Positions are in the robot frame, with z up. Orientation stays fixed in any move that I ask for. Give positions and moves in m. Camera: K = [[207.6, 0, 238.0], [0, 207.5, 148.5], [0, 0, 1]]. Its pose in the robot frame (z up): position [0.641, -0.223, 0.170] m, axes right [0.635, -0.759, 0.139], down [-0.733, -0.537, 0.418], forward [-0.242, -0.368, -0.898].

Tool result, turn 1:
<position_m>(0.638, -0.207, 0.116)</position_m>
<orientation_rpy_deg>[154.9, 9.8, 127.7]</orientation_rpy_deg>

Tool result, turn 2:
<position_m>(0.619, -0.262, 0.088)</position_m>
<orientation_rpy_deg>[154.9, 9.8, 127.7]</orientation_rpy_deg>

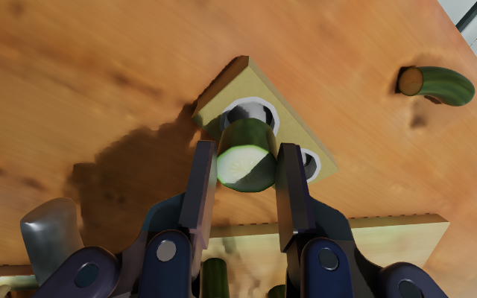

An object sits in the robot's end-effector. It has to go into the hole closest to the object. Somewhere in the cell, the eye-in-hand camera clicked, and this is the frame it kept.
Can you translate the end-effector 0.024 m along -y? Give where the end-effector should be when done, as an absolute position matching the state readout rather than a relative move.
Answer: (0.619, -0.286, 0.088)

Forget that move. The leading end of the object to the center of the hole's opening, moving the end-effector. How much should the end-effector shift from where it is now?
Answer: (0.005, -0.002, -0.022)

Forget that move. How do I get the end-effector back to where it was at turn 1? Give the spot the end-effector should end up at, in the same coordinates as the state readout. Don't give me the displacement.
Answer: (0.638, -0.207, 0.116)
